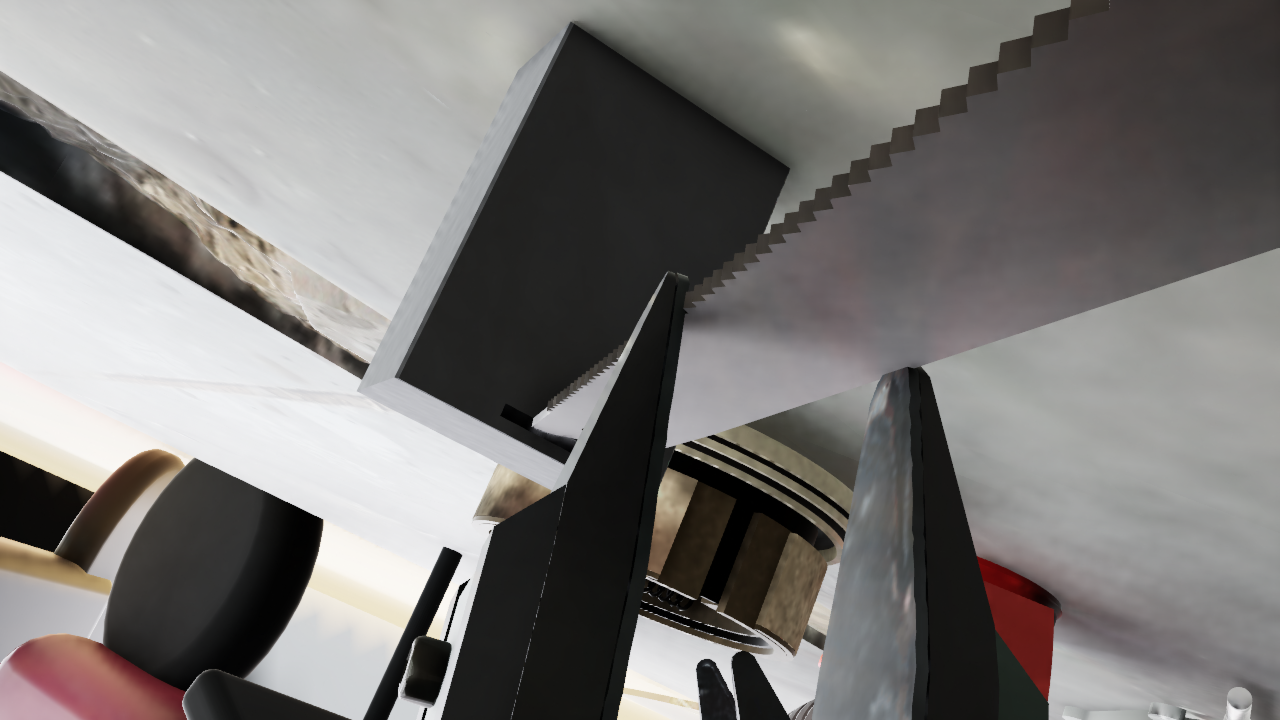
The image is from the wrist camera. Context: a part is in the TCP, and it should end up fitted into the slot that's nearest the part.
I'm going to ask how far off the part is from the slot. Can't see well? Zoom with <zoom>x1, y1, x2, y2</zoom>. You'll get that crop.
<zoom>410, 180, 950, 720</zoom>
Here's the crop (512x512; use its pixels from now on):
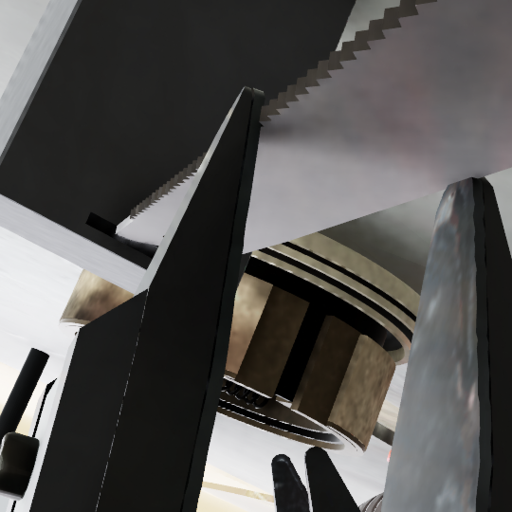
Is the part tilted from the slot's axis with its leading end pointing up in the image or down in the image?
Down
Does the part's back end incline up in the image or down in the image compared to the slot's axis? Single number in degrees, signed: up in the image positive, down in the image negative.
+4.0
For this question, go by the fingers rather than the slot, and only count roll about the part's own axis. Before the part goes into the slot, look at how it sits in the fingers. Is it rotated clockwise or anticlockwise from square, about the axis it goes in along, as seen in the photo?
It's rotated anticlockwise from square.
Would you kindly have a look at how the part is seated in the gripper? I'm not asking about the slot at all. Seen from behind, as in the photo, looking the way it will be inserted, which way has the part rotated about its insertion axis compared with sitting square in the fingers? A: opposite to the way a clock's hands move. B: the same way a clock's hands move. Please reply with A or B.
A
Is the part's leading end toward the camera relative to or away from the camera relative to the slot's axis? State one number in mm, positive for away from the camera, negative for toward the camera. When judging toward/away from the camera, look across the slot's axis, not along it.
+4
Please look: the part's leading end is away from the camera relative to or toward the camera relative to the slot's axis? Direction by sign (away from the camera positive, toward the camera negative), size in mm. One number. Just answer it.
+4
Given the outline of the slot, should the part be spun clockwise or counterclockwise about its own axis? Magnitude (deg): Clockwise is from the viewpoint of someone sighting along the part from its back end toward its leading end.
Clockwise, 14.4°
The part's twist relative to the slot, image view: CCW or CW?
CCW
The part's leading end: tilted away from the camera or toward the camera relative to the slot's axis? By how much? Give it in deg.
Away, 12.3°
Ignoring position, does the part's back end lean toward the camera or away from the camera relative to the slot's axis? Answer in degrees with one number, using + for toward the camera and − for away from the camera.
+12.3
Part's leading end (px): (170, 243)
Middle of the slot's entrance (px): (141, 245)
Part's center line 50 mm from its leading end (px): (230, 213)
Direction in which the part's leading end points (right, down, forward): [-0.23, 0.15, 0.96]
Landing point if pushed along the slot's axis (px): (161, 245)
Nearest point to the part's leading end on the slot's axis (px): (150, 244)
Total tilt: 12.9°
